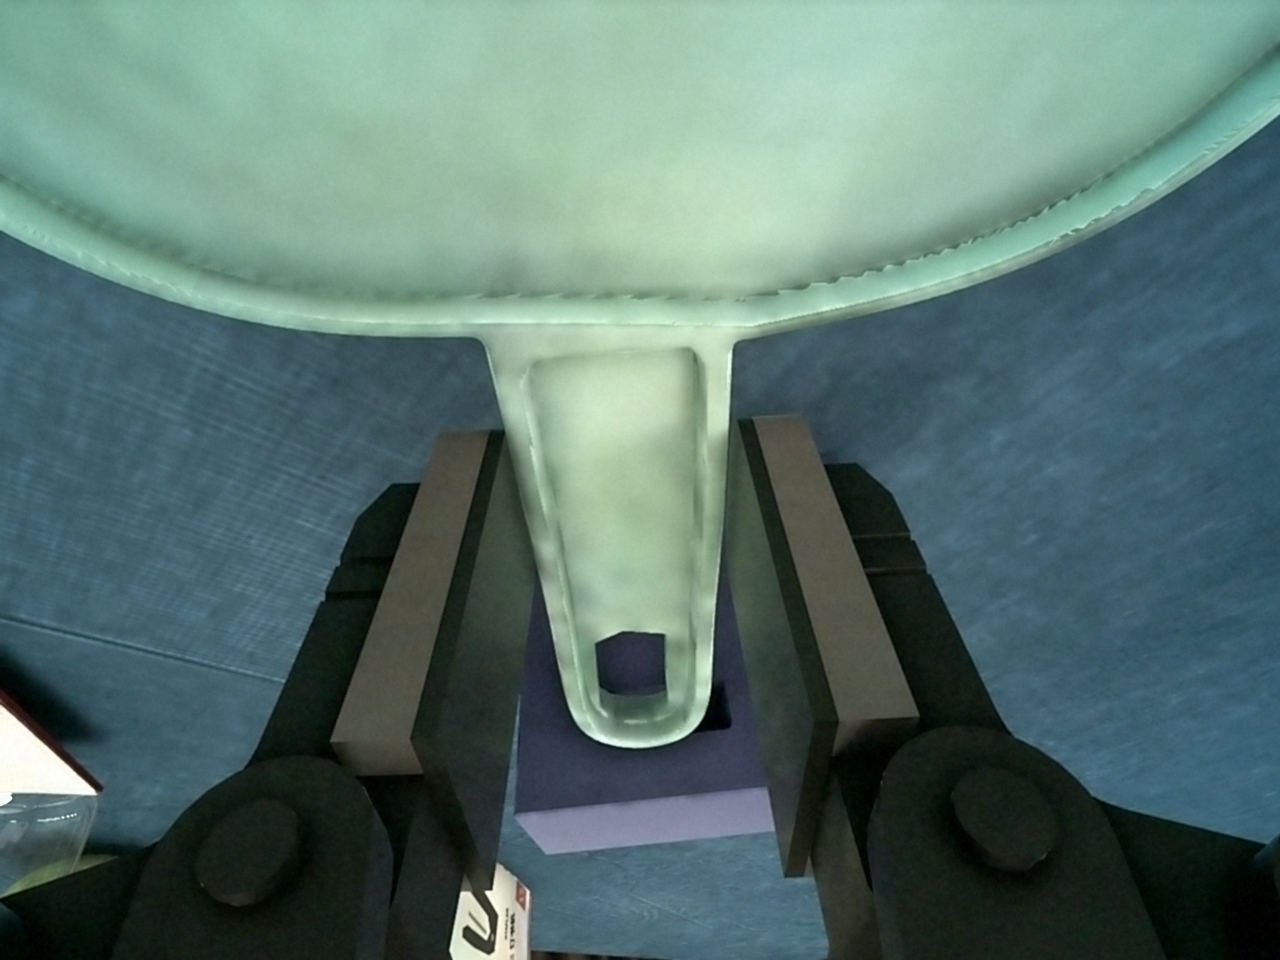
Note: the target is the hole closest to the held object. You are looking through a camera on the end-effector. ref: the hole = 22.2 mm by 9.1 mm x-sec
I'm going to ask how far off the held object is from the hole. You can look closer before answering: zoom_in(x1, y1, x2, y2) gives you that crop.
zoom_in(350, 410, 900, 960)
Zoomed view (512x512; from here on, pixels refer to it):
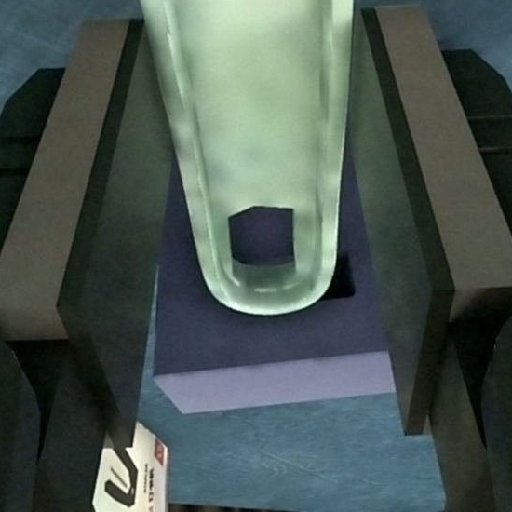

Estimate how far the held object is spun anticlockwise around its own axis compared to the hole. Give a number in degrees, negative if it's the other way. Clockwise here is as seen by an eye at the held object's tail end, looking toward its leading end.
-1.5

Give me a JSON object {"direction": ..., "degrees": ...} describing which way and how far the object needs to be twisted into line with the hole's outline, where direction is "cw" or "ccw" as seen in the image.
{"direction": "ccw", "degrees": 1.5}

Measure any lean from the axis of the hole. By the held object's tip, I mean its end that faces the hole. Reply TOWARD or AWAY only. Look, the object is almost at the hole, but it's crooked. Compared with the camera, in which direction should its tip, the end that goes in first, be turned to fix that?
AWAY

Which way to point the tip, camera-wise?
Away from the camera.

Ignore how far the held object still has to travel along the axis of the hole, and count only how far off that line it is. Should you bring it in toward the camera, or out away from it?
Out away from it

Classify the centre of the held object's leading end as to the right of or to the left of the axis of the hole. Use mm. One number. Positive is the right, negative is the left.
-5

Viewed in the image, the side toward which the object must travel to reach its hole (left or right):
Right

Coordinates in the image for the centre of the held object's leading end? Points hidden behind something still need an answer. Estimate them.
[270, 294]

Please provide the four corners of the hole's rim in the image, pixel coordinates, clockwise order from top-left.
[232, 262], [349, 249], [356, 296], [233, 310]

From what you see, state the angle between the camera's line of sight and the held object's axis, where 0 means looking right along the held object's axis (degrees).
27.4°

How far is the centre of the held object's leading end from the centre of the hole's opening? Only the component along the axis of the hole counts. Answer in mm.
2 mm

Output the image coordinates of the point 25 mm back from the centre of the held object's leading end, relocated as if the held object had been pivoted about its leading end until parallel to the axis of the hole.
[248, 228]

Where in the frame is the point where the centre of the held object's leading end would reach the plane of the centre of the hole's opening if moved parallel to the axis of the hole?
[272, 298]
